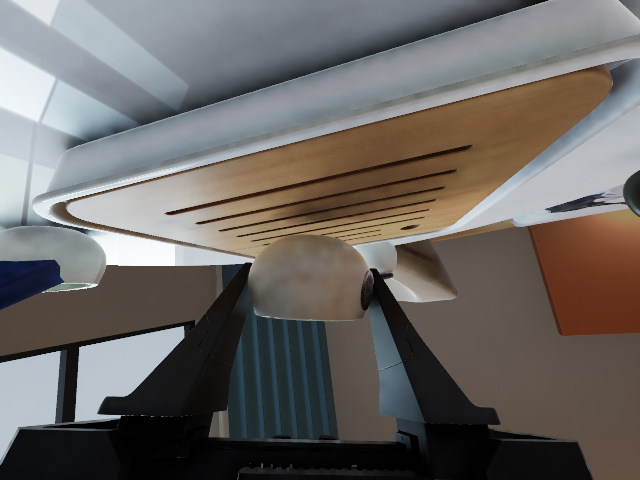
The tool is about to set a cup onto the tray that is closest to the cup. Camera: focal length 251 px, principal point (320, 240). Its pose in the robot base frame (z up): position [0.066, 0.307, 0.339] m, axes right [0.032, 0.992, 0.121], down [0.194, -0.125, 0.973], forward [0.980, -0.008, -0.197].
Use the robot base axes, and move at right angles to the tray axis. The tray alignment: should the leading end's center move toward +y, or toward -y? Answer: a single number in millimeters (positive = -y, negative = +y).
-12.6
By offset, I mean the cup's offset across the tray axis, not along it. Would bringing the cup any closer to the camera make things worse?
Yes
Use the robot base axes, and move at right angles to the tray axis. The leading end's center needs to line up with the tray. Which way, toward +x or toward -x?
+x
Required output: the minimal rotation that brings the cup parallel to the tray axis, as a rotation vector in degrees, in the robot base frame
[-9, 1, 0]
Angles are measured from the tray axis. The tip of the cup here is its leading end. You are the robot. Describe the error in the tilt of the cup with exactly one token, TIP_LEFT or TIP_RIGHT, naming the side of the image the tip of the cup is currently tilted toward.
TIP_RIGHT
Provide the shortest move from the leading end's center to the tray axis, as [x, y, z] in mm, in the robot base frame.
[18.7, 12.6, 0.0]
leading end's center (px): (312, 242)
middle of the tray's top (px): (330, 223)
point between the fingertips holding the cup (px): (314, 267)
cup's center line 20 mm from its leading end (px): (310, 277)
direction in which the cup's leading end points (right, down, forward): [0.04, -0.98, 0.22]
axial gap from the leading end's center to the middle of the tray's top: 14.2 mm
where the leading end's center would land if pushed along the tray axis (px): (309, 218)
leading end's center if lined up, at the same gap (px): (333, 244)
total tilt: 9°
